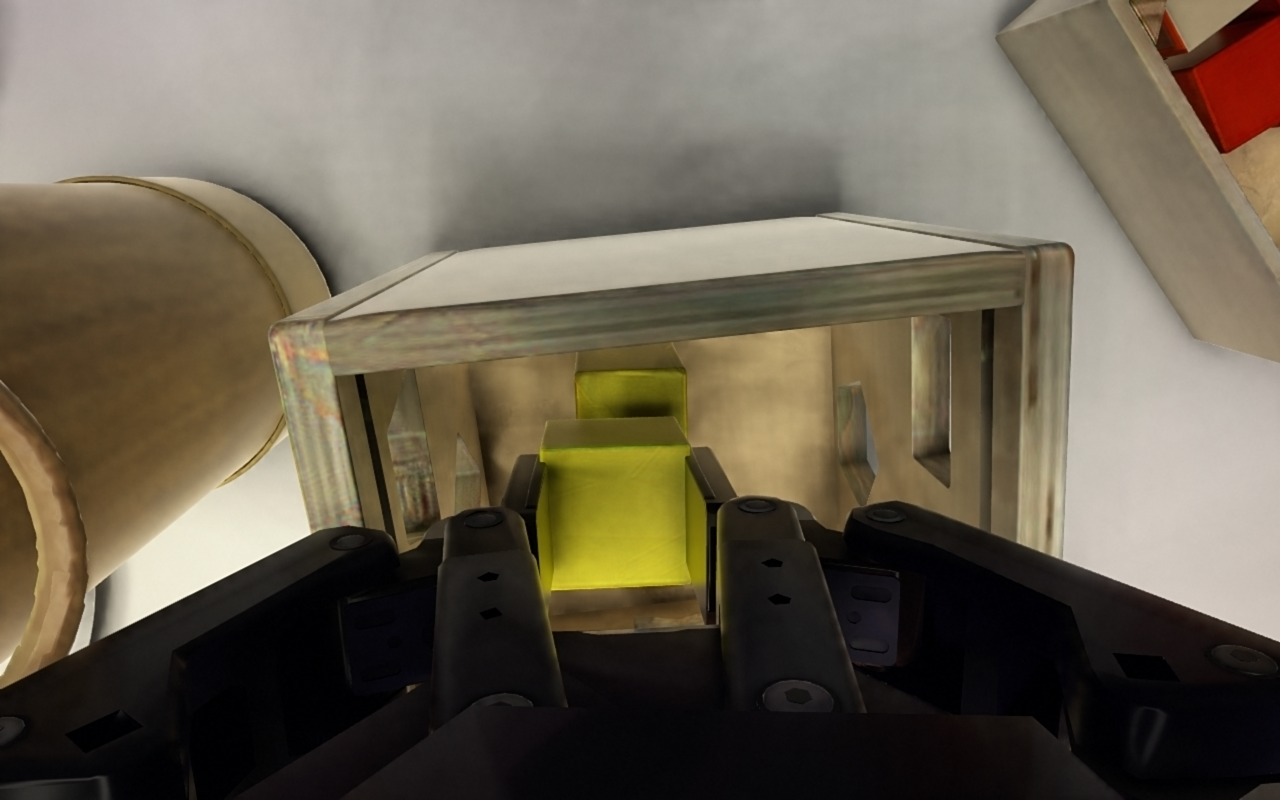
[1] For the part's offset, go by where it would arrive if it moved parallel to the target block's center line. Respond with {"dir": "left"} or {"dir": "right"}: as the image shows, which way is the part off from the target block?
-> {"dir": "left"}

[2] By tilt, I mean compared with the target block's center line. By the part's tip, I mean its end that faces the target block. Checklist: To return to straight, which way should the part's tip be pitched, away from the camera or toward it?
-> The tip should be pitched 4° toward the camera.

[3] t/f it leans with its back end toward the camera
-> true

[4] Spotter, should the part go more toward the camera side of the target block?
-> Yes

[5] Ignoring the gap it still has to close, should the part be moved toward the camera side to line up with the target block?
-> Yes

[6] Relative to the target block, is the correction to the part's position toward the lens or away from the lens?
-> Toward the lens
